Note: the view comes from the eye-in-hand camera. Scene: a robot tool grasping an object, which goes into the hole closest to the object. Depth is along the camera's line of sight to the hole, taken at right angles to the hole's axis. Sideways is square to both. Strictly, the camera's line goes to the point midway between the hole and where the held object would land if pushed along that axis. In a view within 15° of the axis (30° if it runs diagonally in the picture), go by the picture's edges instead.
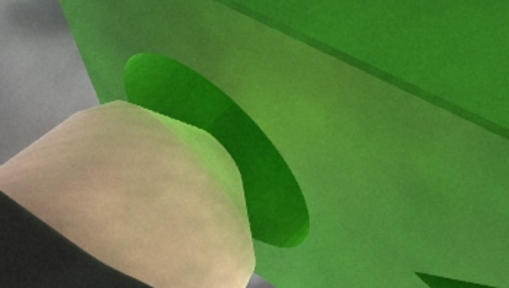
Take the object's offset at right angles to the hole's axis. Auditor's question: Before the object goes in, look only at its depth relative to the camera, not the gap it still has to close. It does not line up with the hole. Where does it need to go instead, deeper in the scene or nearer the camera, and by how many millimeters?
Deeper in the scene, 3.8 mm

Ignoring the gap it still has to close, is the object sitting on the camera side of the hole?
Yes

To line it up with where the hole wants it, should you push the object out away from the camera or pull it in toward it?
Push out

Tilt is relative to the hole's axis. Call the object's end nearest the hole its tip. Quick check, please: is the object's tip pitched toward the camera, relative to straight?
Yes

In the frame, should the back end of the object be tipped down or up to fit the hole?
down

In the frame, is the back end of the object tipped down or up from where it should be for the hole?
up

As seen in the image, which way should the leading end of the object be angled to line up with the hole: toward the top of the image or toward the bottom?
top
